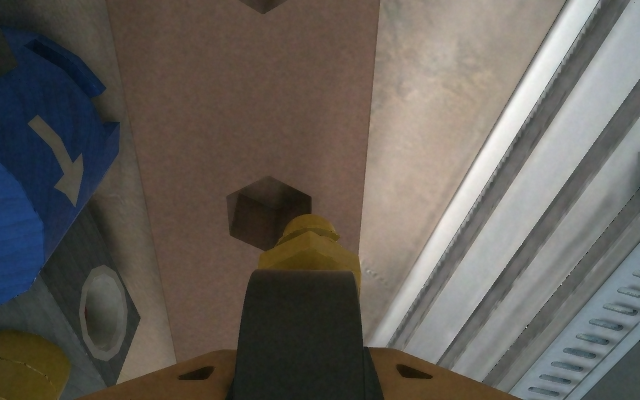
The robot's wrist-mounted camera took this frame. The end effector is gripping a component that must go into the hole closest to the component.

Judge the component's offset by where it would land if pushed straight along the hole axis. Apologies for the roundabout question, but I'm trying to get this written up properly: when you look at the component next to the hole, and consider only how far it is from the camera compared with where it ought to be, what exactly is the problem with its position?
It's too close to the camera
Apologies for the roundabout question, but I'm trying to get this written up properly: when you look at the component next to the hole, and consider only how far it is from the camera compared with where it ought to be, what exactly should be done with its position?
Move it farther from the camera
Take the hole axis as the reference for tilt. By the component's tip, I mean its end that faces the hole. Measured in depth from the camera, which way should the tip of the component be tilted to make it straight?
Toward the camera
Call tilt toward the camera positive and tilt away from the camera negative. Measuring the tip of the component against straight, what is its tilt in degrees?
-6°
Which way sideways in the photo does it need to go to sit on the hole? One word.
left
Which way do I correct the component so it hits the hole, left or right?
left
